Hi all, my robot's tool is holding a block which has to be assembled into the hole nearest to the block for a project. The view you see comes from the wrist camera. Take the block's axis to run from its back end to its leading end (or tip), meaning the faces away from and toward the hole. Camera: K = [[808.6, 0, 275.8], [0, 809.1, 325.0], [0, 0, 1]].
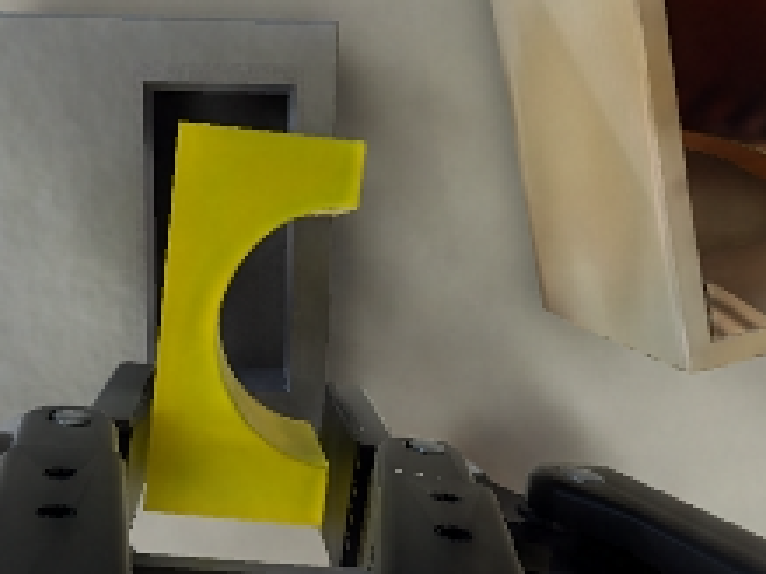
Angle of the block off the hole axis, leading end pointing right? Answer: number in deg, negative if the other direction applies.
0
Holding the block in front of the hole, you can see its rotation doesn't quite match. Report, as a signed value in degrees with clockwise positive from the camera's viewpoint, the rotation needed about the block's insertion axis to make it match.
-6 degrees
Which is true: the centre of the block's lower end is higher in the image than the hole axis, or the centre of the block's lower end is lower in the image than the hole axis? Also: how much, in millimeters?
Lower, 13 mm
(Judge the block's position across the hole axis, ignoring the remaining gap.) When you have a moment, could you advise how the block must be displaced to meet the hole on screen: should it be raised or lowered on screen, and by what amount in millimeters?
Raised, 13 mm
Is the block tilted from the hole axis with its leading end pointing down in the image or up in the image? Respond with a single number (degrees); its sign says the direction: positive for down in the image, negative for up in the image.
5
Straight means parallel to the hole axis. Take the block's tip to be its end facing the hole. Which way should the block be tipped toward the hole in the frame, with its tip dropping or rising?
rising
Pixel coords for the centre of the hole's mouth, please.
(219, 243)
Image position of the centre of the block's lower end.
(249, 312)
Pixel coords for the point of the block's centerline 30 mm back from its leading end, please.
(251, 329)
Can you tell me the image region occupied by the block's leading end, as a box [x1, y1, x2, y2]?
[161, 145, 339, 471]
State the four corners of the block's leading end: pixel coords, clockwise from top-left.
(191, 145), (339, 162), (304, 471), (161, 457)
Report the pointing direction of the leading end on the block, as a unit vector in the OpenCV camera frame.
[-0.05, -0.10, 0.99]
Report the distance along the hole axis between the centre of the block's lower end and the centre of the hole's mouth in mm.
Can't tell exactly from nearly end-on: roughly 2 to 19 mm. A look from the side would settle it.
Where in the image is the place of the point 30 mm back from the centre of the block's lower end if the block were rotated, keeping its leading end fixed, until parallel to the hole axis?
(253, 346)
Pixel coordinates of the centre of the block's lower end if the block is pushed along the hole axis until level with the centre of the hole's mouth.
(248, 305)
